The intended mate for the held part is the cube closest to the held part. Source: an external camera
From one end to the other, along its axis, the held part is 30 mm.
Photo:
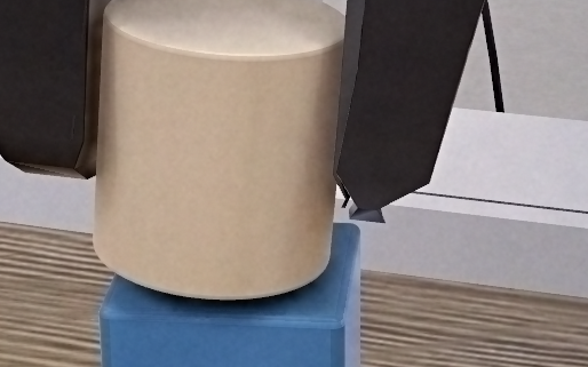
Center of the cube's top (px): [234, 263]
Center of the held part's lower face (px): [211, 250]
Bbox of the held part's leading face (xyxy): [92, 204, 328, 301]
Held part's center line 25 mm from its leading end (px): [225, 54]
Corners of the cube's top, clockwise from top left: [137, 212], [362, 220], [344, 321], [93, 310]
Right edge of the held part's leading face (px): [329, 256]
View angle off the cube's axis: 65°
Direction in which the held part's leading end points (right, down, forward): [-0.06, 0.93, 0.37]
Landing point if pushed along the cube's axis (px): [211, 272]

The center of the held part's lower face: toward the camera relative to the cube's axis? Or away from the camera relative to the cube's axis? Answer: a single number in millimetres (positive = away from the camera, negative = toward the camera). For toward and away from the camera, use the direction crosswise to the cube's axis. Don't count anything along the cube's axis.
-3

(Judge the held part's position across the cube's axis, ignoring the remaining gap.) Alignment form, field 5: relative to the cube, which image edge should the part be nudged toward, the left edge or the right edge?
Right edge

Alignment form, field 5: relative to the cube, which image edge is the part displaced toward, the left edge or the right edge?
Left edge

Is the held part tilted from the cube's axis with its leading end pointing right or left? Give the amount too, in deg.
Left, 5°

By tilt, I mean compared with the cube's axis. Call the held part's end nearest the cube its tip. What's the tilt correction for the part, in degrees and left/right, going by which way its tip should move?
5° right

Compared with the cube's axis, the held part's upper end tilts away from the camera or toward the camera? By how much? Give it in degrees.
Away, 1°

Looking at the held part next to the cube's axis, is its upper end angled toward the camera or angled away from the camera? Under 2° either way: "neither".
neither

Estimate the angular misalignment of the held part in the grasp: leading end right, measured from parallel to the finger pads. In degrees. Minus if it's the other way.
0
